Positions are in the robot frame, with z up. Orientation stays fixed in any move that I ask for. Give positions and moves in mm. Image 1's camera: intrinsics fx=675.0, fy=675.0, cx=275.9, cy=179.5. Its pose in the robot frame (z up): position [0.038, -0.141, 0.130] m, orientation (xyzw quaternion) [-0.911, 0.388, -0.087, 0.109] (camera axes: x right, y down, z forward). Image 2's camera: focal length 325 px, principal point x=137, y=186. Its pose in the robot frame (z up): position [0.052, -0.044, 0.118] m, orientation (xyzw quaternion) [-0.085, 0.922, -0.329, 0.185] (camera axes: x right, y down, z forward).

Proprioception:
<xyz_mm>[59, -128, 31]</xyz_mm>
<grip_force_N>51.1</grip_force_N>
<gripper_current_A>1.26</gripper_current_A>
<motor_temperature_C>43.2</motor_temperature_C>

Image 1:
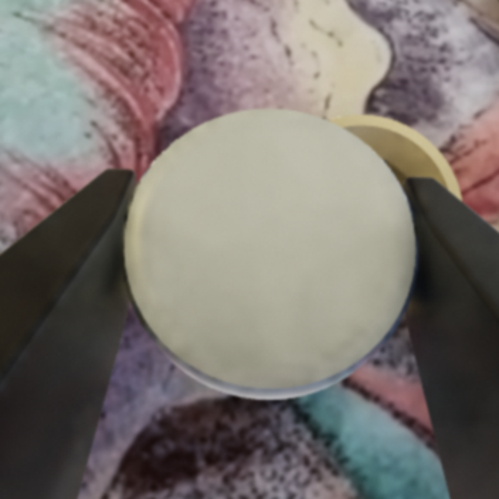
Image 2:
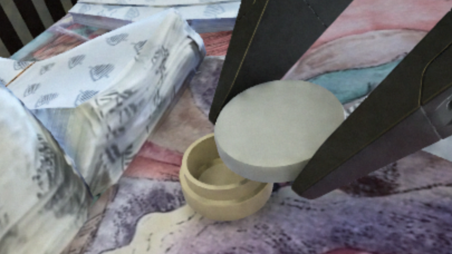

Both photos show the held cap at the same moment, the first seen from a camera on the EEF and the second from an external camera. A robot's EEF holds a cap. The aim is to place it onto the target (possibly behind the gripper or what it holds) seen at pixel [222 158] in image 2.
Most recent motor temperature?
43.2 C

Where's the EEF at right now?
[59, -128, 31]

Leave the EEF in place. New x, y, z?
[59, -128, 31]

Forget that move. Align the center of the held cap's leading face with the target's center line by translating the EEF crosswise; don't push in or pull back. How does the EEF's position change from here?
[20, -5, 0]
